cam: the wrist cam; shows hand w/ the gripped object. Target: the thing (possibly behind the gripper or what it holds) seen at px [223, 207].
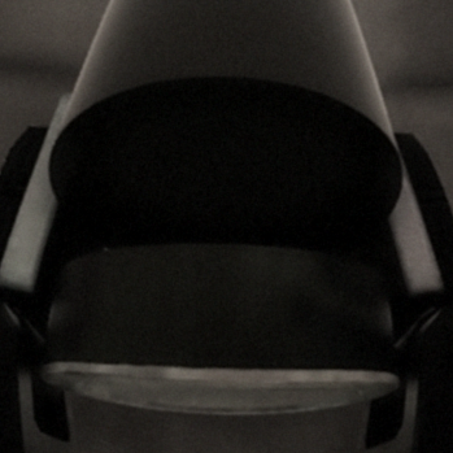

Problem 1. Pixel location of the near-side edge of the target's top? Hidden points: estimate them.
[229, 75]

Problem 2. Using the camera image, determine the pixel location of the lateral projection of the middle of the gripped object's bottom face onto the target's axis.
[220, 264]

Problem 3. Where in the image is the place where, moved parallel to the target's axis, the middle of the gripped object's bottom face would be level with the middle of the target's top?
[222, 257]

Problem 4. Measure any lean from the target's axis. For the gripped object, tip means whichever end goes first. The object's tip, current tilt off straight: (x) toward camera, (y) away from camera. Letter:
x

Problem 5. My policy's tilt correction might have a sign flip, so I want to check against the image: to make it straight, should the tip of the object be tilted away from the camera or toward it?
The tip should be tilted away from the camera.

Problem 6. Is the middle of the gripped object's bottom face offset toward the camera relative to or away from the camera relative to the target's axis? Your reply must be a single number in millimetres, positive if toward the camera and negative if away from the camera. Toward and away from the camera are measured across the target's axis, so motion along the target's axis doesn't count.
-12.7

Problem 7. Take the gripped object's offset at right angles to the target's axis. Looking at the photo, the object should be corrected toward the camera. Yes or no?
Yes

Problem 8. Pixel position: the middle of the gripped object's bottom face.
[220, 306]

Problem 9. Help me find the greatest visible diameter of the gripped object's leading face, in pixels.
326 px

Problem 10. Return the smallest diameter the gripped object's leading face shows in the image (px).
96 px

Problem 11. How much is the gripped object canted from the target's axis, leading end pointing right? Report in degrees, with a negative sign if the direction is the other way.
-0.8

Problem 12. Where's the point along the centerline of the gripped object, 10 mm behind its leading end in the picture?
[218, 380]

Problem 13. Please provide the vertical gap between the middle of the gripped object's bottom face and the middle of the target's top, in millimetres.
7.4 mm
